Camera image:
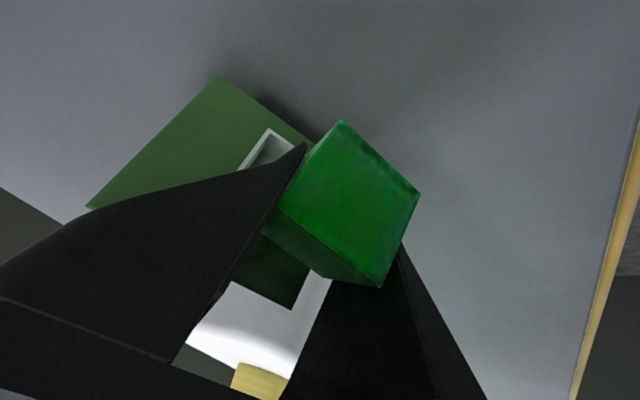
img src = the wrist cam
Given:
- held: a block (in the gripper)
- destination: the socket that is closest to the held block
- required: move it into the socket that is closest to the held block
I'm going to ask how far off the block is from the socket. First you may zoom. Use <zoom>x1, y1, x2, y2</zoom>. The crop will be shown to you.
<zoom>150, 80, 450, 380</zoom>
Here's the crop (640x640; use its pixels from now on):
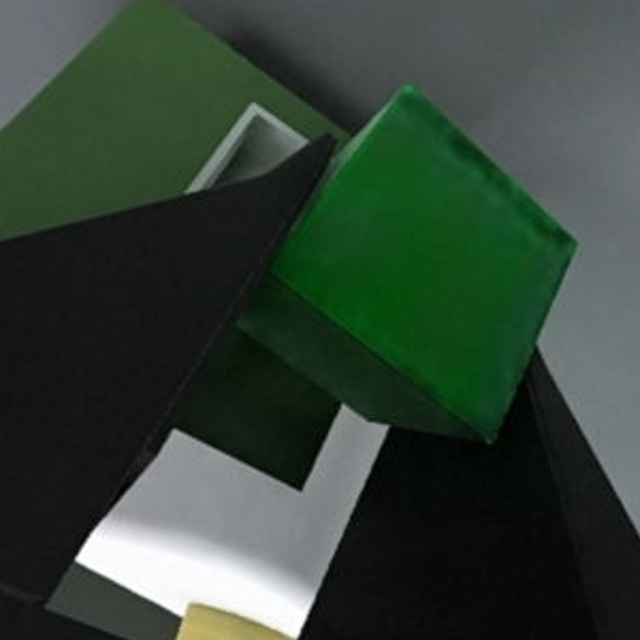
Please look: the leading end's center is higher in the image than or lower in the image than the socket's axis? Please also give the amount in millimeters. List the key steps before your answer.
Leading end at (343, 294), socket at (290, 227)
Gap along the axis ≈ 4.2 mm
Pushed straight in, it lands at (336, 297)
Its miss has a component of 64.2 px toward the bottom of the picture
Scale that way ≈ 4.41 px/mm
Offset = 64.2 / 4.41 = 14.6 mm
=> 14.6 mm lower
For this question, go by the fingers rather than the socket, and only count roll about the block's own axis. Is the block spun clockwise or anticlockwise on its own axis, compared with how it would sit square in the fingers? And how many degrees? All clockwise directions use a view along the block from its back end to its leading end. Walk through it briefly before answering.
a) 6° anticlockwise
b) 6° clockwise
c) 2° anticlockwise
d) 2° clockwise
Across its leading end, its midline runs from (270, 235) to (411, 347)
Square in the fingers, that would run from (264, 243) to (414, 340)
So it's rolled about 6° clockwise
=> b
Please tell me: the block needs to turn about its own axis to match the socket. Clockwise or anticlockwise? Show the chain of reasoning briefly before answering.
Across its leading end, its midline runs from (270, 235) to (411, 347)
Matched to the socket, that would run from (264, 243) to (414, 340)
So it's rolled about 6° clockwise
=> anticlockwise
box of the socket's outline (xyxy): [157, 112, 396, 349]
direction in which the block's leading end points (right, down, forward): [-0.43, 0.21, 0.88]
